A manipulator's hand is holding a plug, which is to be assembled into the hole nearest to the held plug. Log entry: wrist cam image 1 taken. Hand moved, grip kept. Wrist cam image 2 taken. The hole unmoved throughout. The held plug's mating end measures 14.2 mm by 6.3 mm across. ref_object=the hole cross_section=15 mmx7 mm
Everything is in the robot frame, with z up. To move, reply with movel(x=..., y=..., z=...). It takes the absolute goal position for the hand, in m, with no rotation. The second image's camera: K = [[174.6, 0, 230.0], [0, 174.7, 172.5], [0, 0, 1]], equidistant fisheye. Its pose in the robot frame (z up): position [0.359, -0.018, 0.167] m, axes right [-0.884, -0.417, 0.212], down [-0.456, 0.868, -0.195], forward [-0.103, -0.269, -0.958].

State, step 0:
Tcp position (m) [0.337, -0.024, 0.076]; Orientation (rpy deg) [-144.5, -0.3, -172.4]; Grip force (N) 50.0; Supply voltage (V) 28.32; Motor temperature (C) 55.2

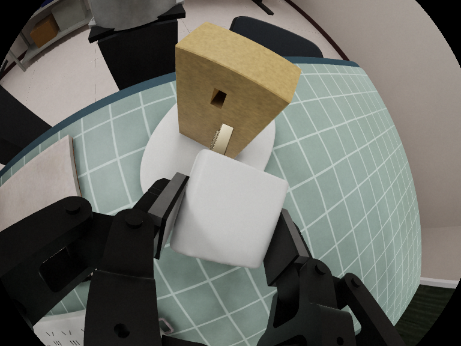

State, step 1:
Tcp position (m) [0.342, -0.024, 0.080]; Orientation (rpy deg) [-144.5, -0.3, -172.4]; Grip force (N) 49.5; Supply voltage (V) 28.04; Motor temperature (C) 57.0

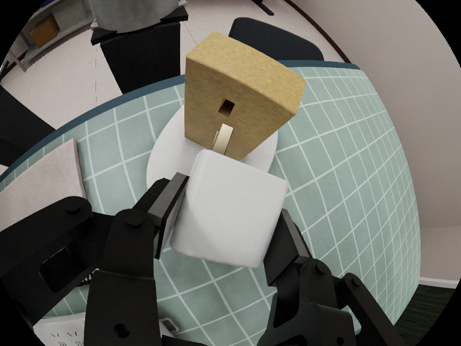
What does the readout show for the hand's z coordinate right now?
0.080 m
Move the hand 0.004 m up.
movel(x=0.342, y=-0.024, z=0.084)
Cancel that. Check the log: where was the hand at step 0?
[0.337, -0.024, 0.076]
